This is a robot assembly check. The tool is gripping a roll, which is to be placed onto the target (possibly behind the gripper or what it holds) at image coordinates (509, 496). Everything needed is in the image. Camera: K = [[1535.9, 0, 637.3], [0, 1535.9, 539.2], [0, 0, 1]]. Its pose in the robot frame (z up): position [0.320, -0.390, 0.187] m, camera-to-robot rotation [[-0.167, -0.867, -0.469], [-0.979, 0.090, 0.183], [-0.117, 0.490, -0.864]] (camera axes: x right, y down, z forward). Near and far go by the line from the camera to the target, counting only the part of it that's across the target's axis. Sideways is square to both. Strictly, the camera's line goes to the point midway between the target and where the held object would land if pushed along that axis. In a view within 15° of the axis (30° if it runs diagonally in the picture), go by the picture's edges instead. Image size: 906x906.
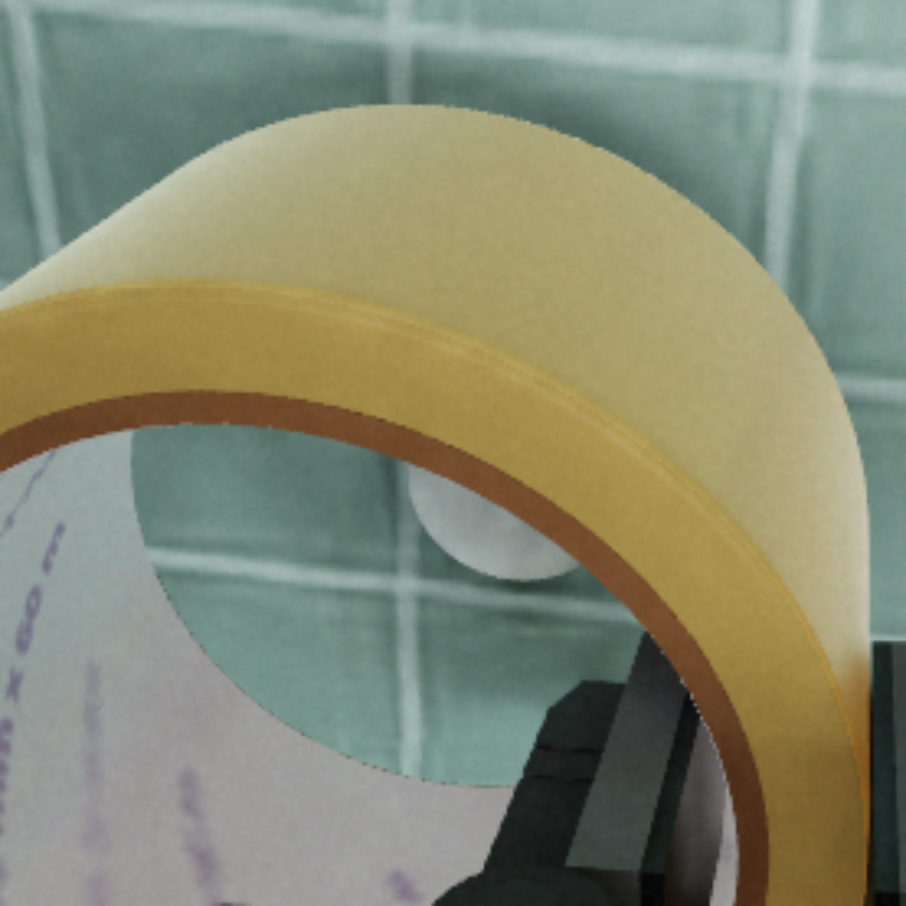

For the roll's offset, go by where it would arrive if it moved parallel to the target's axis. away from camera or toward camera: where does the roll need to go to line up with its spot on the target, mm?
away from camera, 9 mm
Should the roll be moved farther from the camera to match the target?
Yes
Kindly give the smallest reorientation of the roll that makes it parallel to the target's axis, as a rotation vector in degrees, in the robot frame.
[1, -1, 0]
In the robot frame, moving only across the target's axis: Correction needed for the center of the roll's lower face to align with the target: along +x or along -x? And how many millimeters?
11 mm -x
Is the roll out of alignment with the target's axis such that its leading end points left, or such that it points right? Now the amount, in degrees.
1° right
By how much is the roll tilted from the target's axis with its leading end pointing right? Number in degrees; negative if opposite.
1
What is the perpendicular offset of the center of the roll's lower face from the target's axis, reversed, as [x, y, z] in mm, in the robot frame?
[-11.0, 0.3, 0.0]
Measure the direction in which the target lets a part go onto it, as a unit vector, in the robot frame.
[0.00, 0.00, -1.00]
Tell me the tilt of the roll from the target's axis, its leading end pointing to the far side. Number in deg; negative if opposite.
0
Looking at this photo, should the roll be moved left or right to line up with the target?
It should be moved right.
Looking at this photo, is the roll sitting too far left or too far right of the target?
It's sitting too far left.
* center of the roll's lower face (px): (446, 524)
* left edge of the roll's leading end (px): (52, 351)
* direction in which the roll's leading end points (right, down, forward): [0.13, -0.48, 0.87]
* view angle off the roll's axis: 32°
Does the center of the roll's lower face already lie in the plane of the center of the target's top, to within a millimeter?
no
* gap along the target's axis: 28 mm
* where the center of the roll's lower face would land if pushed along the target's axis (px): (494, 421)
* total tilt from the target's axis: 1°
